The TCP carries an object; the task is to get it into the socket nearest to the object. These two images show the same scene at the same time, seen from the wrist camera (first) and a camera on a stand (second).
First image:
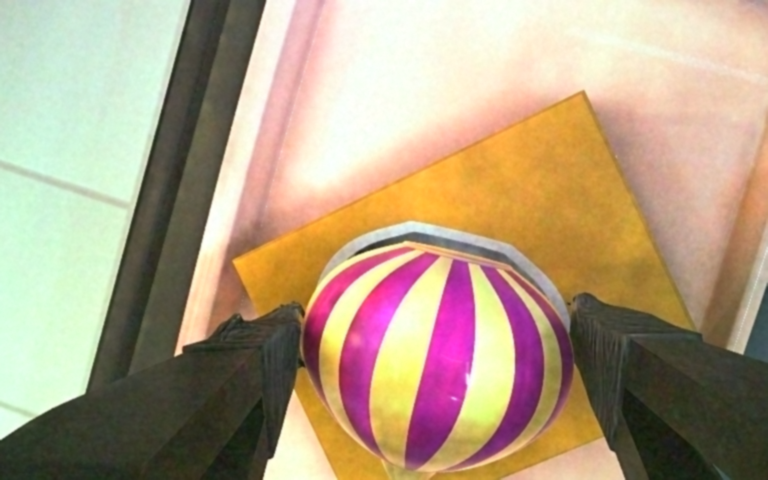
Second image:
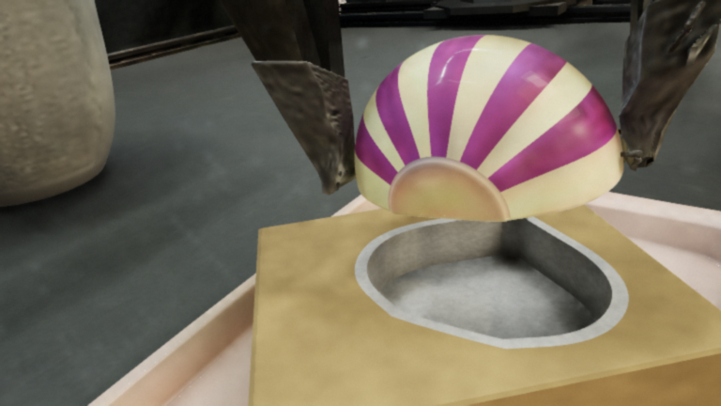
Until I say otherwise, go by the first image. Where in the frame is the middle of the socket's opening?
[438, 329]
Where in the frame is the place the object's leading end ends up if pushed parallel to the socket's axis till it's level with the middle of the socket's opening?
[439, 327]
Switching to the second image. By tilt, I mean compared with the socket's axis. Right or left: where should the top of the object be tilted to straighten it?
right
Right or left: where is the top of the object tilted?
left
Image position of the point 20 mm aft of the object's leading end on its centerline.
[469, 86]
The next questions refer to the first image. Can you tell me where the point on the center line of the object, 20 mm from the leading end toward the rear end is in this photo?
[440, 373]
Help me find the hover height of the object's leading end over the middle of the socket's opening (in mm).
25.5 mm
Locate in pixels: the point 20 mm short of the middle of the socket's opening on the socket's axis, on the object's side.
[433, 347]
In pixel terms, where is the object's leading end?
[433, 351]
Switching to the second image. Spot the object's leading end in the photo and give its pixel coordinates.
[480, 174]
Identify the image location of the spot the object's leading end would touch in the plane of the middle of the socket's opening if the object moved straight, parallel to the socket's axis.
[479, 269]
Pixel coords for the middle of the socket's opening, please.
[481, 268]
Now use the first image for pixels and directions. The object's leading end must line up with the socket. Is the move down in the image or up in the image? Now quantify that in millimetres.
Down, 0.3 mm
